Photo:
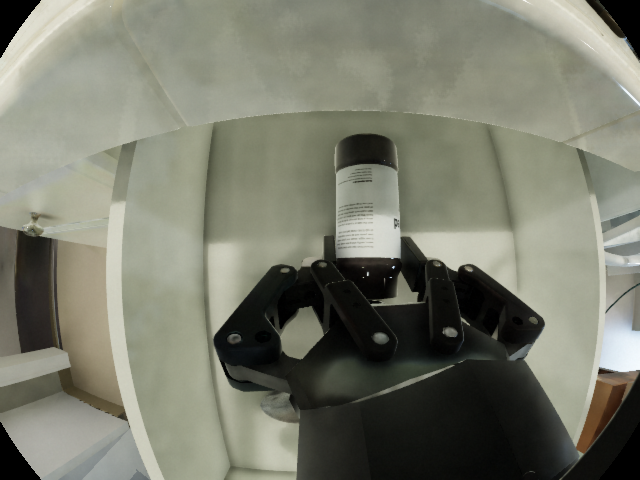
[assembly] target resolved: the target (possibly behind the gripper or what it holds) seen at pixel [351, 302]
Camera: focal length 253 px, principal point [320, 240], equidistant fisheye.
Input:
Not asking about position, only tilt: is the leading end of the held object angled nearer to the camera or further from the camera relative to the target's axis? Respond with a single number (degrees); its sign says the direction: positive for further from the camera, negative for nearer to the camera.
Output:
1
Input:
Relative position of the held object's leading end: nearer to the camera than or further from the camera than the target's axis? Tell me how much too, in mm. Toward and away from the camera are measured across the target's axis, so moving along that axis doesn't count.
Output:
Can't tell exactly from this view: somewhere between 25.0 mm nearer and 0.0 mm. A closer look or another angle would help.
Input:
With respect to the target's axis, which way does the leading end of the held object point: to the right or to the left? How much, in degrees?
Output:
1° left
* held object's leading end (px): [367, 295]
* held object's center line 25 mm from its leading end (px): [368, 258]
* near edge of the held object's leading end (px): [368, 299]
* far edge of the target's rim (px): [352, 299]
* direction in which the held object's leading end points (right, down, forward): [-0.02, 0.99, -0.12]
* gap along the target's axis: 4.8 mm
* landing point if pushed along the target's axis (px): [367, 303]
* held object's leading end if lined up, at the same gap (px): [352, 295]
